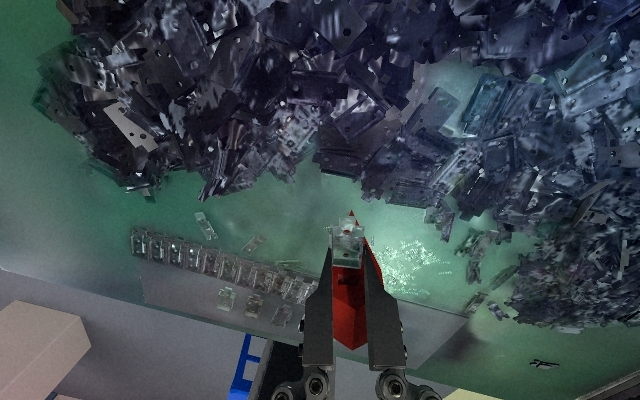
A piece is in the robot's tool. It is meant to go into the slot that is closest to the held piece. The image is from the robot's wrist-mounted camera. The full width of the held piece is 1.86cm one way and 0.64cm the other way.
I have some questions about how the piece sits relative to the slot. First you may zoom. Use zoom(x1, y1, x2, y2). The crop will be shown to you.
zoom(290, 190, 440, 340)
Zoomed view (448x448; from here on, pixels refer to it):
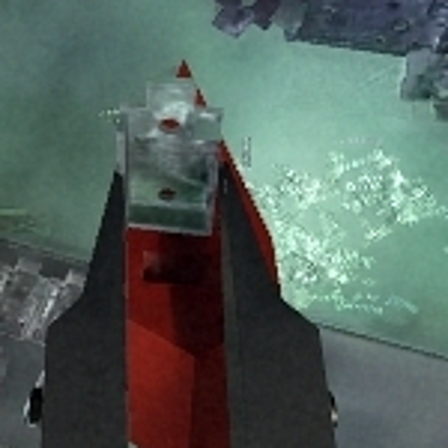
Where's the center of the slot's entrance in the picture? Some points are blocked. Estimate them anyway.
(191, 269)
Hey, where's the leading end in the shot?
(166, 218)
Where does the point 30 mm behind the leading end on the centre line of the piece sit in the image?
(169, 120)
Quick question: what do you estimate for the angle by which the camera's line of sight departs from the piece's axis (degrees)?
34.6°
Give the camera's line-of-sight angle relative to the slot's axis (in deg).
41.1°
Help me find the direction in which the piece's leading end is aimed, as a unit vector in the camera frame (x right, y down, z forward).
[0.05, 0.76, 0.65]
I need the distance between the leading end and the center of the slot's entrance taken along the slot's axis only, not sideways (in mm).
9 mm
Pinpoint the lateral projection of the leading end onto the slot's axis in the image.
(193, 238)
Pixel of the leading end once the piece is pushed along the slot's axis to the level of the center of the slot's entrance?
(165, 248)
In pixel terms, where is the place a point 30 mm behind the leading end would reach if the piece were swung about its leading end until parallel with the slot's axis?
(171, 101)
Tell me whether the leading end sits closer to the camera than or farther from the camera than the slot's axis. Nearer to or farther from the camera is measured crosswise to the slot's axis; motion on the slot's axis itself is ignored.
farther
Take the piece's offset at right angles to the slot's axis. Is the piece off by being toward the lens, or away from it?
Away from the lens, 5 mm.
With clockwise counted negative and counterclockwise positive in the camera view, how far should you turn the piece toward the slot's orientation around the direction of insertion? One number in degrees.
+4.8°
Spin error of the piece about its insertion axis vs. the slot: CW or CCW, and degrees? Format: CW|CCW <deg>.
CW 4.8
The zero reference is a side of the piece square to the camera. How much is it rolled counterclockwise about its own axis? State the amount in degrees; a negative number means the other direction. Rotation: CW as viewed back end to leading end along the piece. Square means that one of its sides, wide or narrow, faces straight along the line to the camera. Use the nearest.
-3.8
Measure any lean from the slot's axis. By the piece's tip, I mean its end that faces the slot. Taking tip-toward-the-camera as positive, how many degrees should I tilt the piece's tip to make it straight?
10.1 degrees
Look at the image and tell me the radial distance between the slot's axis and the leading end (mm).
7 mm
